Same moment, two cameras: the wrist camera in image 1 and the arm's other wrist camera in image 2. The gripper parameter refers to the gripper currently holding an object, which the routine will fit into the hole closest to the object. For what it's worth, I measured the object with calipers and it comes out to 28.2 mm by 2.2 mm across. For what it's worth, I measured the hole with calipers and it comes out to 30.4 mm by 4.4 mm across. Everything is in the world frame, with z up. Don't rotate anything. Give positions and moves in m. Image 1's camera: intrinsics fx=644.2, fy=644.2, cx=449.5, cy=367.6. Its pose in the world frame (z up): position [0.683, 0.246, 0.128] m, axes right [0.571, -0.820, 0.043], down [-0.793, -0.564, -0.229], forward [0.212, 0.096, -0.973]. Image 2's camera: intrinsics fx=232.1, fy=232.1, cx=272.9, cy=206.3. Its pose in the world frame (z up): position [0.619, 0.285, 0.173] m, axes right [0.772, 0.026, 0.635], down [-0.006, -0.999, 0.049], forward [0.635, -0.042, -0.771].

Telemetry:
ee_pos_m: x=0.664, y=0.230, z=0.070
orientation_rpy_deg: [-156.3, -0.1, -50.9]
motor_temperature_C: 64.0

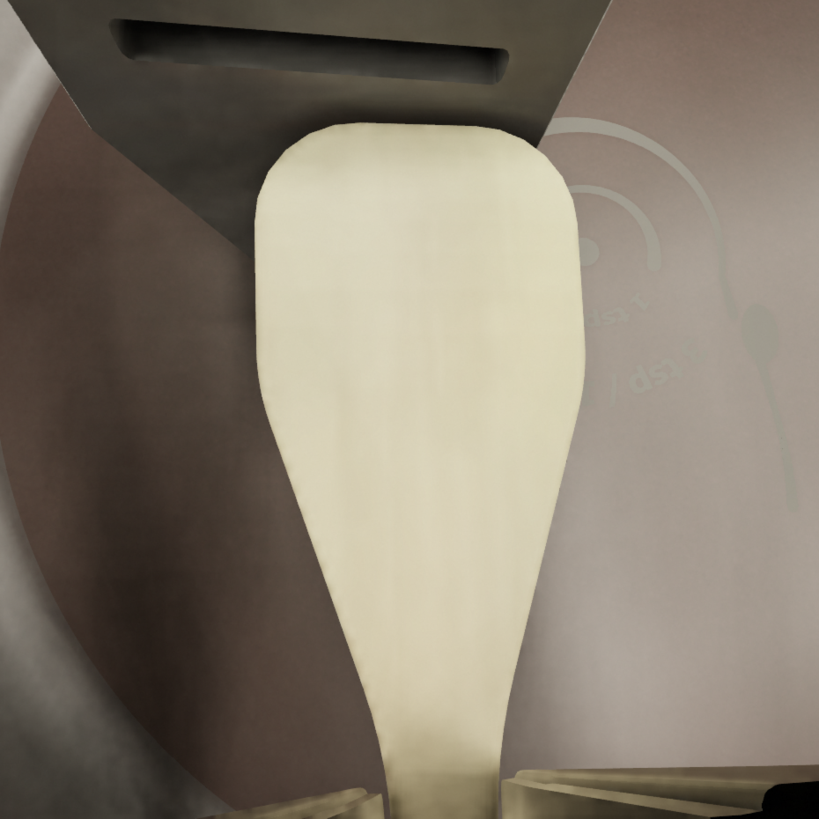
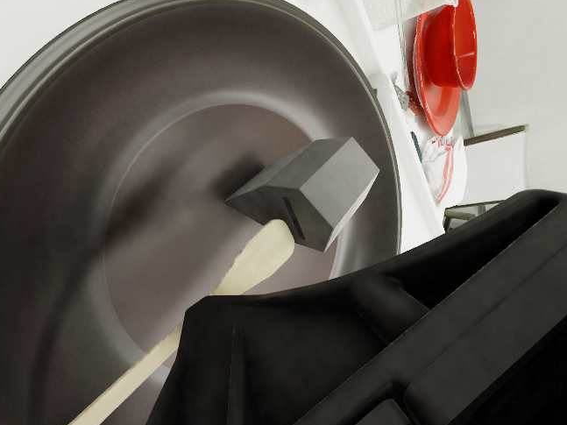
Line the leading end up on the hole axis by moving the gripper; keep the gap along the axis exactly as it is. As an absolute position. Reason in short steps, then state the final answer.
Now at x=0.664, y=0.230, z=0.070
Move by x=-0.005, y=0.006, z=0.007
x: 0.664 - 0.005 = 0.659
y: 0.230 + 0.006 = 0.236
z: 0.070 + 0.007 = 0.077
Final answer: x=0.659, y=0.236, z=0.077
